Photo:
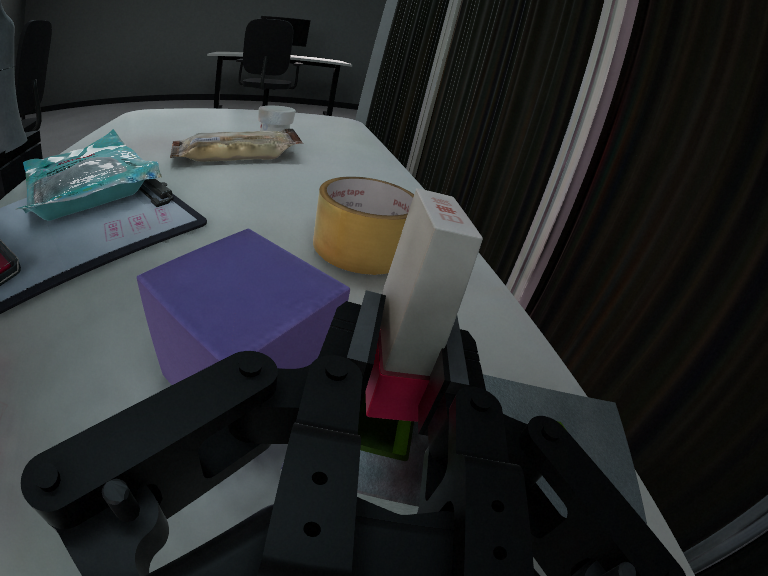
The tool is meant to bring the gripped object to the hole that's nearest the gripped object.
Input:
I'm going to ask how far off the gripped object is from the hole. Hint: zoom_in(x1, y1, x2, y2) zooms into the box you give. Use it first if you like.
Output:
zoom_in(220, 110, 630, 520)
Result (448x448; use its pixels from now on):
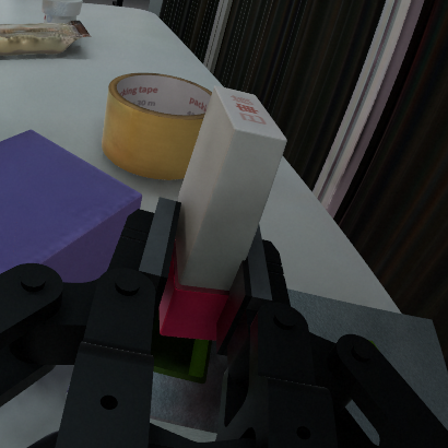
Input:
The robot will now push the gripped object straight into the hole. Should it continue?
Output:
Not yet. Tilt the gripped object's tail end 5° towards the camera, pivoting on its lower end. Turn it 12° clockwise, as seen from its tail end. Move the gripped object 2 mm right. Then guide it straight in.
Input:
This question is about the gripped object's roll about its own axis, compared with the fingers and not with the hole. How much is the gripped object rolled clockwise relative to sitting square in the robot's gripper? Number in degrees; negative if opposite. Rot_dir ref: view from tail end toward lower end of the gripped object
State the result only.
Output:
-8
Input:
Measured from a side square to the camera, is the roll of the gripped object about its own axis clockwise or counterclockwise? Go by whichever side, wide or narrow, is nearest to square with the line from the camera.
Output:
Counterclockwise
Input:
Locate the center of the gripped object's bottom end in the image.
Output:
(184, 293)
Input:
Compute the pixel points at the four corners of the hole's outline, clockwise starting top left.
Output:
(163, 272), (216, 286), (202, 378), (137, 361)
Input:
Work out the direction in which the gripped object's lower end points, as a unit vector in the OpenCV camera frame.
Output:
[-0.23, 0.83, 0.50]
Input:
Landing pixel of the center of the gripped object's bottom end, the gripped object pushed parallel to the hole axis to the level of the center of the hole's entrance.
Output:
(175, 320)
